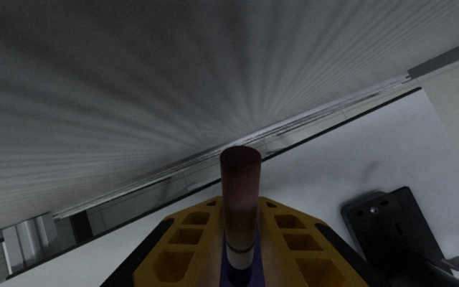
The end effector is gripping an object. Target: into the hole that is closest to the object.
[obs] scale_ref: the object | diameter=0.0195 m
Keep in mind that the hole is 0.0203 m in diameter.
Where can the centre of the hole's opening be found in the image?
(239, 270)

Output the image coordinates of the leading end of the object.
(240, 253)

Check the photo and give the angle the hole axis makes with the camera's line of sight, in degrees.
22 deg

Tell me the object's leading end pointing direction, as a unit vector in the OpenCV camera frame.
[0.03, 0.89, 0.46]

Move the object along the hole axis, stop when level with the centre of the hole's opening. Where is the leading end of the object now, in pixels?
(238, 267)

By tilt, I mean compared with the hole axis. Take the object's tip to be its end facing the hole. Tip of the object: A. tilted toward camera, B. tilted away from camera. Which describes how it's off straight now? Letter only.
B

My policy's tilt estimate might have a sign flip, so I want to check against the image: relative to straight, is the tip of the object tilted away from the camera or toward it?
The tip is tilted away from the camera.

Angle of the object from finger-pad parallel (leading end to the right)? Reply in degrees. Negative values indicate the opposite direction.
0

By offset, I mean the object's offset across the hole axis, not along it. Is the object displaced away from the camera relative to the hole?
Yes

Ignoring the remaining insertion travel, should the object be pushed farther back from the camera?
No.

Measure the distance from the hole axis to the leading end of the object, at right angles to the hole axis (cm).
0.21 cm
